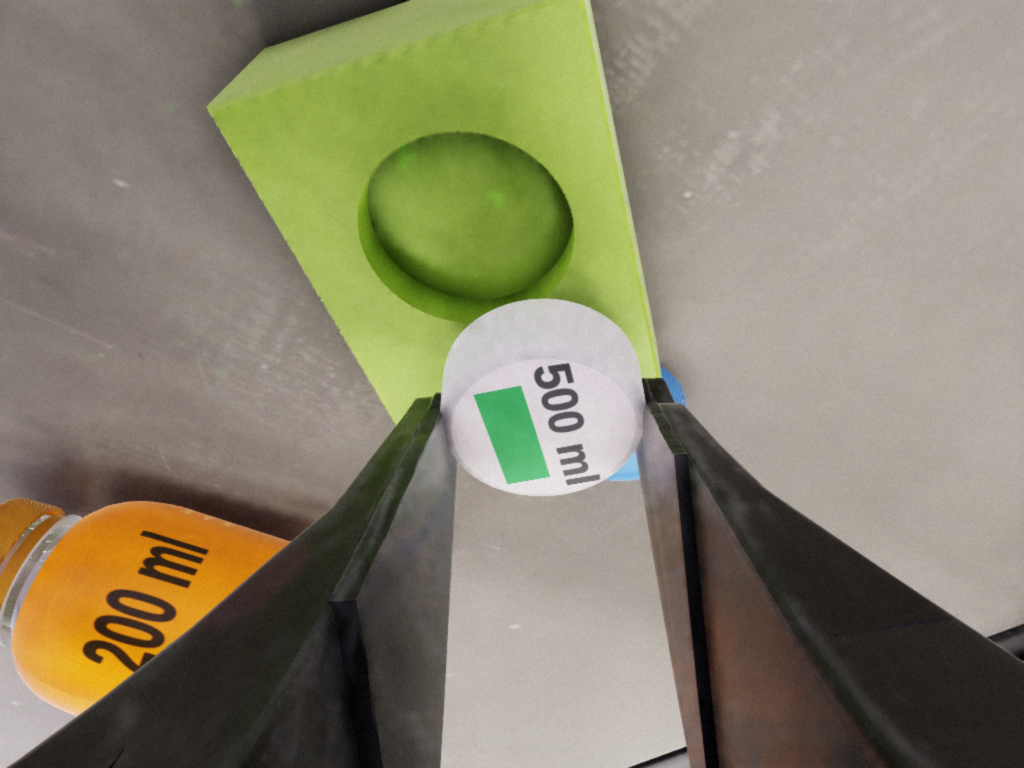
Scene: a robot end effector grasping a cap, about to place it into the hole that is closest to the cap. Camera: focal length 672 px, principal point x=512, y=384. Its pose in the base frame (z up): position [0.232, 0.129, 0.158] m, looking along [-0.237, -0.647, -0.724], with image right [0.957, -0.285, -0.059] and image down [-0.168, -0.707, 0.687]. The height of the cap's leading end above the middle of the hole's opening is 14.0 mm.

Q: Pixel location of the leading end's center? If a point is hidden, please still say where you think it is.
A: x=541, y=381
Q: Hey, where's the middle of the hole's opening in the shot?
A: x=465, y=237
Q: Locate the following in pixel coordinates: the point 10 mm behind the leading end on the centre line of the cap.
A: x=542, y=422
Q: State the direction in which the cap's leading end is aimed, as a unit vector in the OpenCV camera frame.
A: [0.01, -0.63, 0.78]
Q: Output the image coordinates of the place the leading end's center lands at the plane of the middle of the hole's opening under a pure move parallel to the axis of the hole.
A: x=543, y=329
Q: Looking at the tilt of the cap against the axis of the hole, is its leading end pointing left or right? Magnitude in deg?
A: Left, 3°
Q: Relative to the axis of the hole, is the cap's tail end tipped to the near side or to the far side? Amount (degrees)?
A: Near side, 5°
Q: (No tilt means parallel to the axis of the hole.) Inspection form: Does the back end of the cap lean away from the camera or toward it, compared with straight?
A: The back end leans 5° toward the camera.
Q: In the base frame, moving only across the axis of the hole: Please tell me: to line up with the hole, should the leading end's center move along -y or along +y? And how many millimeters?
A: +y, 22 mm
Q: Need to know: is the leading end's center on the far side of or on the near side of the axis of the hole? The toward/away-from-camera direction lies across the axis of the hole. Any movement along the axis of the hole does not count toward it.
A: Far side
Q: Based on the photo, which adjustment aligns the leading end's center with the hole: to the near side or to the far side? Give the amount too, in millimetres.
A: Near side, 17 mm
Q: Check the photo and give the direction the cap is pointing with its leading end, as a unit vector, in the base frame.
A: [-0.07, -0.06, -1.00]
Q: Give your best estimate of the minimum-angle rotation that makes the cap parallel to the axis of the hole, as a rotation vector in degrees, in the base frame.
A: [3, -4, 0]
